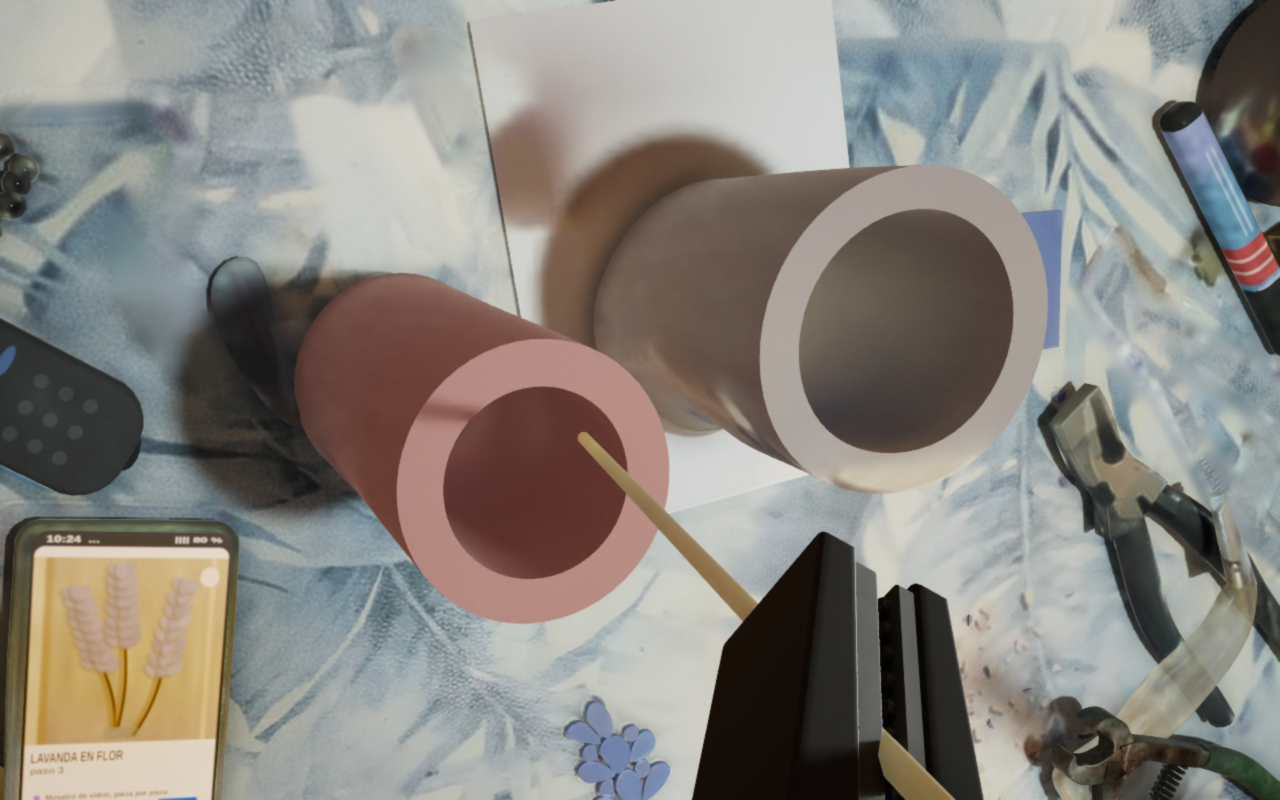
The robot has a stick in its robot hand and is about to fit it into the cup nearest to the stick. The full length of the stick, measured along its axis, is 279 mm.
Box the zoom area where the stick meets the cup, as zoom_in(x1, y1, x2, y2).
zoom_in(230, 150, 780, 700)
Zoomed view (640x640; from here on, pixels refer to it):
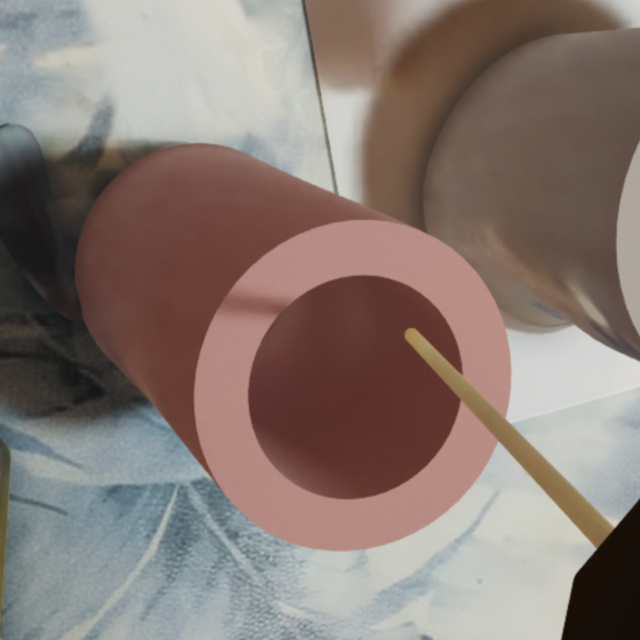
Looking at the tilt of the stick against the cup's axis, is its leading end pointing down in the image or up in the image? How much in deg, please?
Down, 6°
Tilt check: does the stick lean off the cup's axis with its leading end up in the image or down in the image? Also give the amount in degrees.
Down, 6°
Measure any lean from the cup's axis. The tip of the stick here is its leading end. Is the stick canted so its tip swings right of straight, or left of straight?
Right
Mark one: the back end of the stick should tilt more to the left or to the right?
right
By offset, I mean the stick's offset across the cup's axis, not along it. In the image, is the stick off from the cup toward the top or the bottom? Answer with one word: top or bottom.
top
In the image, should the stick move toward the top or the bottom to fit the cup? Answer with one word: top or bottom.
bottom
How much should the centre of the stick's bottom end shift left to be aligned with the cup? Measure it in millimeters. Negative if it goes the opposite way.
+5.9
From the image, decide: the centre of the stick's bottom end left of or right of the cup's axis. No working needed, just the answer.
Right
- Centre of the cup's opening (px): [358, 388]
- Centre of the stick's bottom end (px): [411, 335]
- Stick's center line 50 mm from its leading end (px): [441, 366]
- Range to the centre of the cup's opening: 40.8 cm
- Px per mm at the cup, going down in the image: 4.1
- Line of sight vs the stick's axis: 10°
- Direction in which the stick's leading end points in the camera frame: [-0.15, -0.10, 0.98]
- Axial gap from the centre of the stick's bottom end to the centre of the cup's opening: 21.9 mm
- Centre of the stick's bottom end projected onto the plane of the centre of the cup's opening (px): [381, 314]
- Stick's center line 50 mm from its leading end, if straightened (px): [492, 390]
